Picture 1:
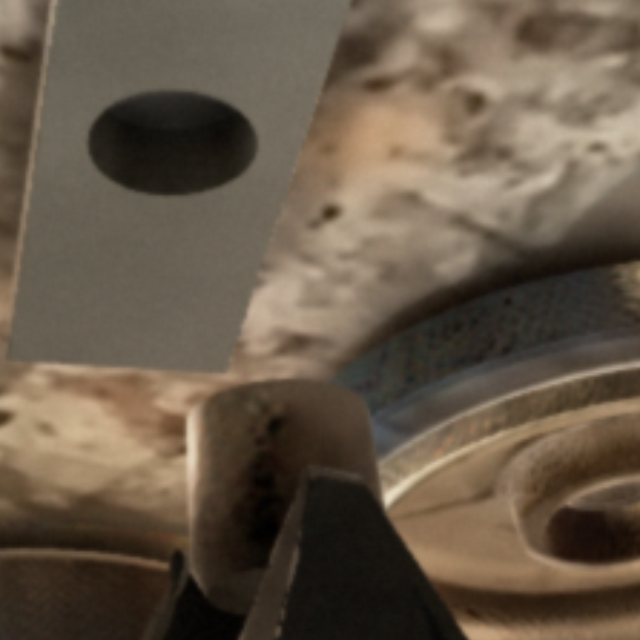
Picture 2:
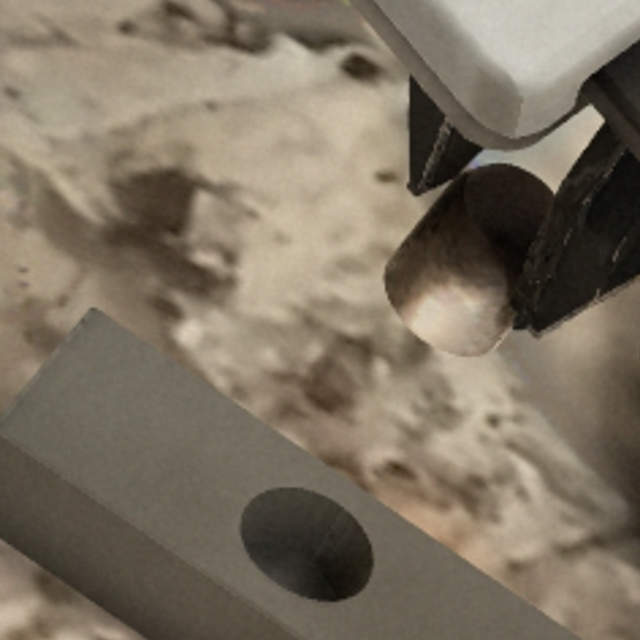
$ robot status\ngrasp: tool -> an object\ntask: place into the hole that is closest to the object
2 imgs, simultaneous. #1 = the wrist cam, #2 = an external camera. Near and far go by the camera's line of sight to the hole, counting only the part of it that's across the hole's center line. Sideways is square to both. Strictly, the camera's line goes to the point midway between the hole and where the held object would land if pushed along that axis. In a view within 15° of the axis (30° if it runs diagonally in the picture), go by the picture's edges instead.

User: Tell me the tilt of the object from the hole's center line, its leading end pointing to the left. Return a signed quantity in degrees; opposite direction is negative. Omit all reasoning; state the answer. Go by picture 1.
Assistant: 0
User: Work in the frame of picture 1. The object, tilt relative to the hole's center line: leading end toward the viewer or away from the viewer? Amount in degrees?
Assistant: 6 degrees toward
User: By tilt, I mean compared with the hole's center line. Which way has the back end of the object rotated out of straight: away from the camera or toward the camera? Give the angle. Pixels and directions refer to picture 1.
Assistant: Away from the camera, 6°
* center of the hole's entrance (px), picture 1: (173, 145)
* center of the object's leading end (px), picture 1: (278, 419)
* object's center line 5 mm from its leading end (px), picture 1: (281, 469)
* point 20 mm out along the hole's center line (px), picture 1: (175, 294)
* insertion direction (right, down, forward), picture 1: [-0.09, -0.73, 0.68]
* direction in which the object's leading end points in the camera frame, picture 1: [-0.09, -0.80, 0.60]
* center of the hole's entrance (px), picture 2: (307, 543)
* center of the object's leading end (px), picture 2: (444, 300)
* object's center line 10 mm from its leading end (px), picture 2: (488, 247)
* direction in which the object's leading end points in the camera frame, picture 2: [-0.50, 0.60, 0.62]
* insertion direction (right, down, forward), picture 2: [-0.41, 0.65, 0.64]
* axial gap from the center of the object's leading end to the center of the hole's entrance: 3.49 cm
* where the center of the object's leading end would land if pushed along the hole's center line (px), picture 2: (324, 494)
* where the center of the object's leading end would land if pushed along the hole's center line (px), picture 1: (260, 141)
